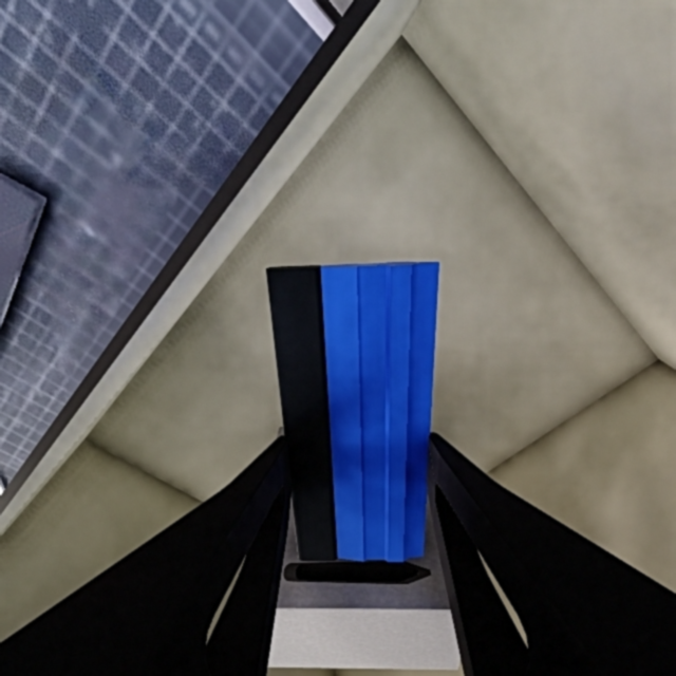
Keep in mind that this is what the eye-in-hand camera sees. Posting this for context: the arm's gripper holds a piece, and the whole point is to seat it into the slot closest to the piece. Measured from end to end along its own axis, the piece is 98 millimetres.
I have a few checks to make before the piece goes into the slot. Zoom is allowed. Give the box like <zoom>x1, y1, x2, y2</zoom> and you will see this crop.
<zoom>140, 180, 560, 600</zoom>
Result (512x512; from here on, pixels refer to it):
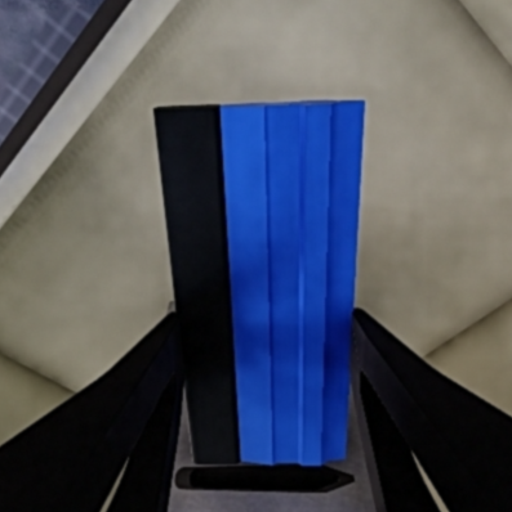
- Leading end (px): (268, 457)
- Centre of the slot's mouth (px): (263, 478)
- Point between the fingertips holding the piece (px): (265, 329)
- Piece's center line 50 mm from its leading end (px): (263, 305)
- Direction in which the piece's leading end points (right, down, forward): [0.04, 0.94, 0.35]
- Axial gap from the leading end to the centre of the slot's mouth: 11.2 mm
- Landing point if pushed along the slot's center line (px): (268, 480)
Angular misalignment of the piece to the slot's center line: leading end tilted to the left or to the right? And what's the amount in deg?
0 degrees
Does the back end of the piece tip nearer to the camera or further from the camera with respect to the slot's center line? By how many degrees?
Further, 7 degrees
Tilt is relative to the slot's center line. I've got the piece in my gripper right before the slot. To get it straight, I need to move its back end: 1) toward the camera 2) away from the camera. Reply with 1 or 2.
1
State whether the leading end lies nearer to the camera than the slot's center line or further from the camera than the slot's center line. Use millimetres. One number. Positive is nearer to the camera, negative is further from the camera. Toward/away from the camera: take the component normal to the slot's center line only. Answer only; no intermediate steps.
0.7
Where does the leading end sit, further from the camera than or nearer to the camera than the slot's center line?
Nearer
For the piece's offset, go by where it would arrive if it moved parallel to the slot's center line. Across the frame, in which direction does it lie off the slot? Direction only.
right
